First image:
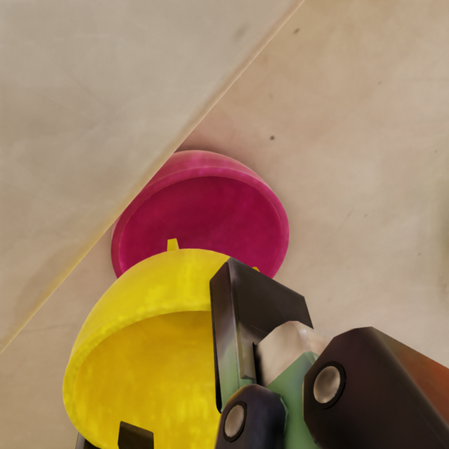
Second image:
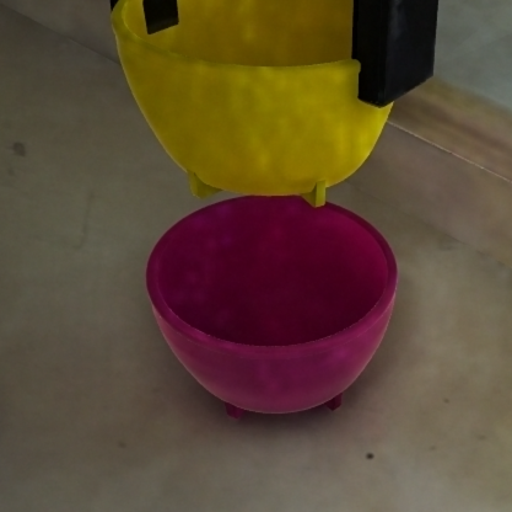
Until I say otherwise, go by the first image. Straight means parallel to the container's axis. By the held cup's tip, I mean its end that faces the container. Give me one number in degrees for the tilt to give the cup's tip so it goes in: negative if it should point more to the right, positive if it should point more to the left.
+7°

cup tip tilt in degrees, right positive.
7

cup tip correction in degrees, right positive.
-7

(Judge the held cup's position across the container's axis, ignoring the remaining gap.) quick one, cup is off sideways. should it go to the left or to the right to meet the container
to the right

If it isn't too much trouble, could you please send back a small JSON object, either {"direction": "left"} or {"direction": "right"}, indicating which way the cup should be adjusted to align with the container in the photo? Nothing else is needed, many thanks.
{"direction": "right"}

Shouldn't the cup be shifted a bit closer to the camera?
No

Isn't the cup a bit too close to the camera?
Yes
